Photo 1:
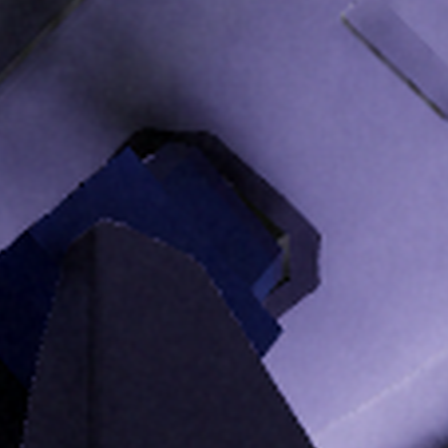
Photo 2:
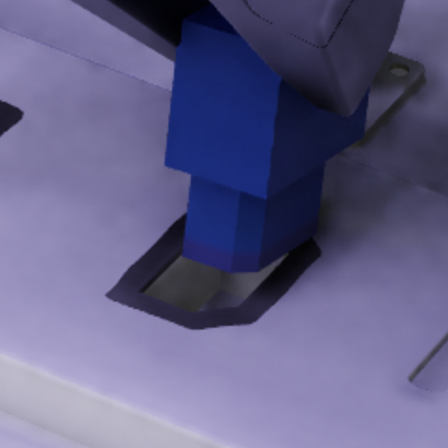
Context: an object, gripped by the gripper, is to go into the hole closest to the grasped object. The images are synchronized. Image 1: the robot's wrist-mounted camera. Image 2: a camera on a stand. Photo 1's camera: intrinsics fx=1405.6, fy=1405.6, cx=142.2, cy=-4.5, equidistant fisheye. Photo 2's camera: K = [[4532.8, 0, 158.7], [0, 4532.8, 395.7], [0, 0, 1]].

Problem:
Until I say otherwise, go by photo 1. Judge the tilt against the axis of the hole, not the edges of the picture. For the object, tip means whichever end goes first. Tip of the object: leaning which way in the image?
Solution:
Right
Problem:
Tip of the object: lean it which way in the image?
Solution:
Left
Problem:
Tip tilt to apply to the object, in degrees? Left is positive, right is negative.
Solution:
+12°
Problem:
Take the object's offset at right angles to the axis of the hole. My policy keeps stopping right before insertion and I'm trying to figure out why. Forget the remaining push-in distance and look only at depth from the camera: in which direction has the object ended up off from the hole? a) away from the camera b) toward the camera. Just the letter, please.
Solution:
b
